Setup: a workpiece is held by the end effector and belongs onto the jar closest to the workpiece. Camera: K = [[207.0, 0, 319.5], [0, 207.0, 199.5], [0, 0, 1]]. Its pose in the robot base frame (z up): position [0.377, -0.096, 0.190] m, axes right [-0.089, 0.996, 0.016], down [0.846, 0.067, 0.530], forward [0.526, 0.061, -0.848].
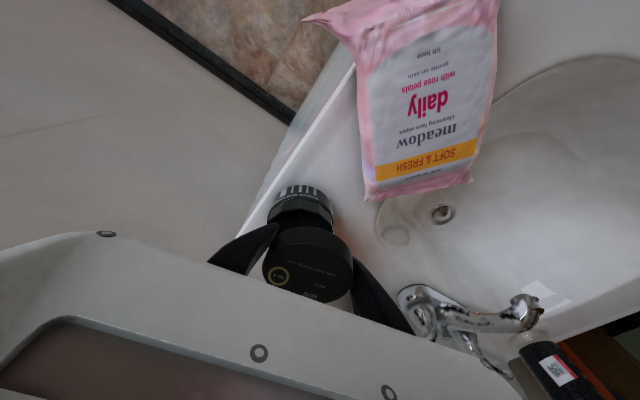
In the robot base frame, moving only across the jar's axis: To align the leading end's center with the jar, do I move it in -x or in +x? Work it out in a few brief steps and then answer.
Move right ≈ -11.2 mm, along [0.00, 1.00, 0.00]
Move away from the camera ≈ -4.9 mm, along [1.00, 0.00, 0.00]
x: -11.2 × 0.0 + -4.9 × 1.0 = -4.9 mm
Answer: -x
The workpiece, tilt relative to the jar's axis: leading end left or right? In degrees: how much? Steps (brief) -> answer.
Leading end at (310, 258)
10 mm back along its center line: (308, 268)
If it were straight, that would be at (309, 268)
The difference has a component of 1.4 px left
At about 1.2 px/mm, that's 1.4 / 1.2 = 1.2 mm
Its tail end leans asin(1.2 / 10) = 7° that way, so its leading end points right
Answer: right, 7°
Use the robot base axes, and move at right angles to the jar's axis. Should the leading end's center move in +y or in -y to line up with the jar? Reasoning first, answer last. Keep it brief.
Move right ≈ -11.2 mm, along [0.00, 1.00, 0.00]
Move away from the camera ≈ -4.9 mm, along [1.00, 0.00, 0.00]
y: -11.2 × 1.0 + -4.9 × 0.0 = -11.2 mm
Answer: -y
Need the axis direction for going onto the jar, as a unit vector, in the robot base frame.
[0.00, 0.00, -1.00]
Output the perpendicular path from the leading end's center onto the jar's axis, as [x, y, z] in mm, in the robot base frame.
[-4.9, -11.2, 0.0]
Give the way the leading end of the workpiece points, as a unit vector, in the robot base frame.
[-0.01, 0.12, -0.99]
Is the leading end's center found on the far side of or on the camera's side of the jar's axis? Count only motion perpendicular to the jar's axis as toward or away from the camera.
far side
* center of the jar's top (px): (299, 237)
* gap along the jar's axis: 21.5 mm
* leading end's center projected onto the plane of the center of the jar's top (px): (310, 241)
